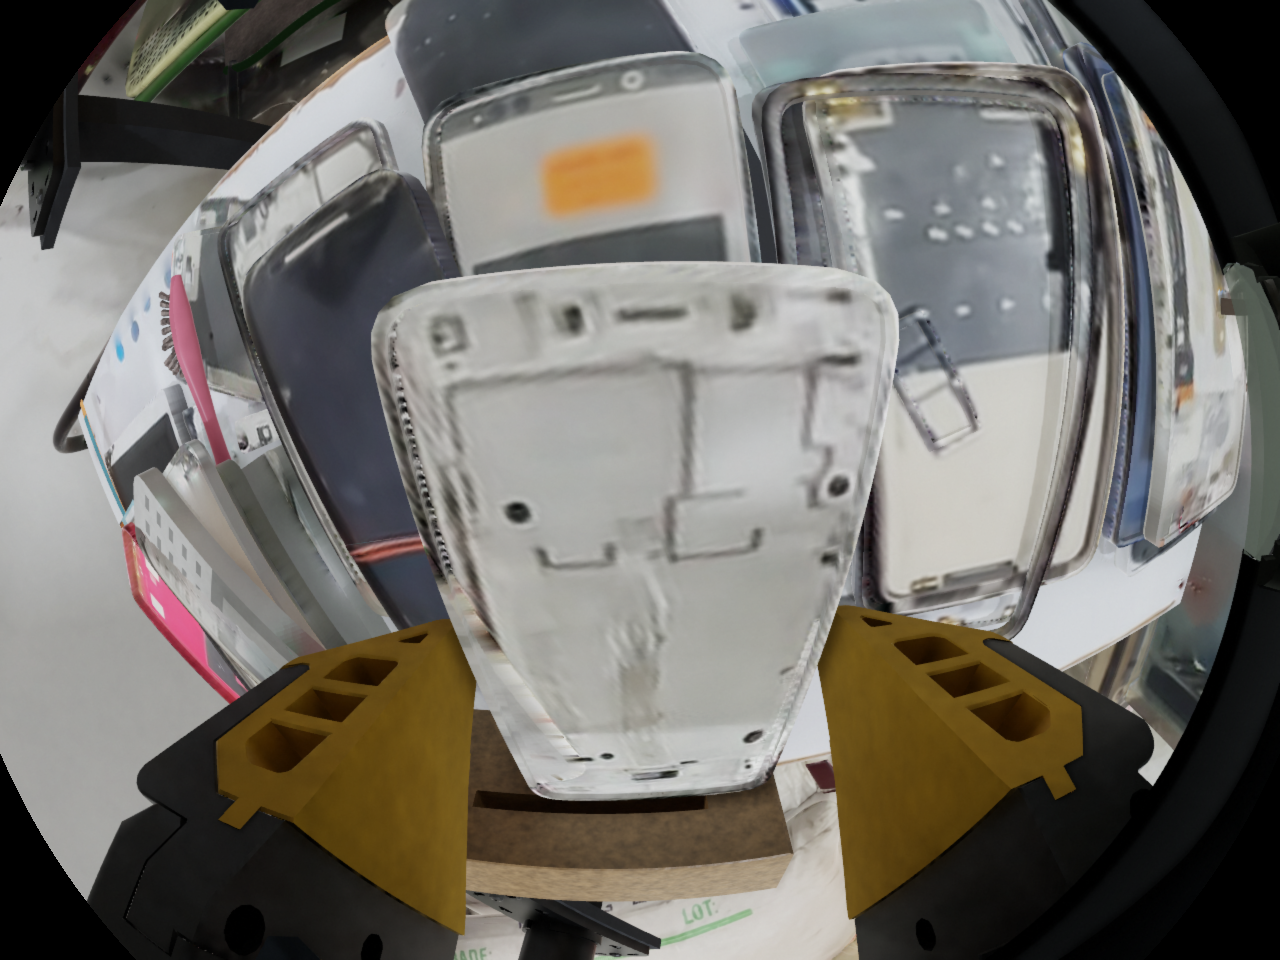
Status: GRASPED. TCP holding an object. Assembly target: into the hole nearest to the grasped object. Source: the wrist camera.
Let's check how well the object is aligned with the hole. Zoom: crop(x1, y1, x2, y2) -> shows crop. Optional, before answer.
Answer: crop(270, 150, 1000, 880)
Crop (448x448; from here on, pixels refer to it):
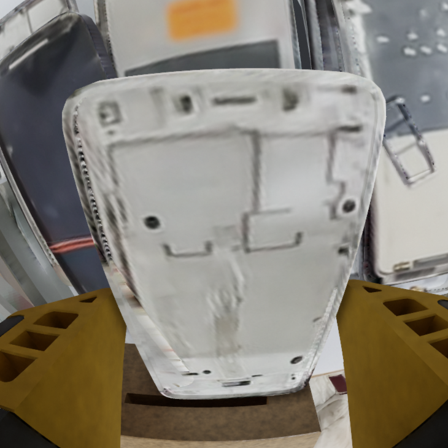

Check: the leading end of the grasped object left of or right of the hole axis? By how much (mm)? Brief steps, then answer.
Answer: Leading end at [233, 394], hole at [194, 401]
Gap along the axis ≈ 1.1 mm
Pushed straight in, it lands at [233, 395]
Its miss has a component of 39.7 px right
Scale that way ≈ 1.98 px/mm
Offset = 39.7 / 1.98 = 20.1 mm
Answer: right, 20.1 mm

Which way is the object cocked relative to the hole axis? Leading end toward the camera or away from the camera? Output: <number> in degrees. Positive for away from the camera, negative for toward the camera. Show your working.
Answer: Leading end at [233, 394]
50 mm back along its center line: [232, 345]
If it were straight, that would be at [229, 330]
The difference has a component of 14.4 px toward the camera
At about 1.88 px/mm, that's 14.4 / 1.88 = 7.7 mm
Its rear end leans asin(7.7 / 50) = 9° that way, so its leading end points away from the camera
Answer: 9
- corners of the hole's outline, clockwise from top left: [126, 392], [267, 393], [269, 404], [124, 402]
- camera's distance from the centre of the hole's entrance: 16.0 cm
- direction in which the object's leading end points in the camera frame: [0.03, 0.86, 0.51]
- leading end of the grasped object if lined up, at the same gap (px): [194, 400]
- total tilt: 9°
